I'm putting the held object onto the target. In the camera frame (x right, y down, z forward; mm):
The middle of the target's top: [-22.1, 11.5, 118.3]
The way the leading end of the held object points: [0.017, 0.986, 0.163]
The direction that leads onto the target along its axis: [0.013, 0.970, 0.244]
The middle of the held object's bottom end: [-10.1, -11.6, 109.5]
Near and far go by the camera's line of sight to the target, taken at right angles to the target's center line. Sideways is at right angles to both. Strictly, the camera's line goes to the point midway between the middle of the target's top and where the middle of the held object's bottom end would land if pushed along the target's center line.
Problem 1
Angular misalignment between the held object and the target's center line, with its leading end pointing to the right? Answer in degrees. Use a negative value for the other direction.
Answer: 0
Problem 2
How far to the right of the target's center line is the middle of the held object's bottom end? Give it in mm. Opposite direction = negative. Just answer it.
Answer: 11.8
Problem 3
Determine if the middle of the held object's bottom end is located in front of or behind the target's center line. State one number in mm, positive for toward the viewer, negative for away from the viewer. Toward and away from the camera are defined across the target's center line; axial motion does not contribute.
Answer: 4.7
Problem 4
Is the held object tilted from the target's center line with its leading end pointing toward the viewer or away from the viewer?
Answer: Toward
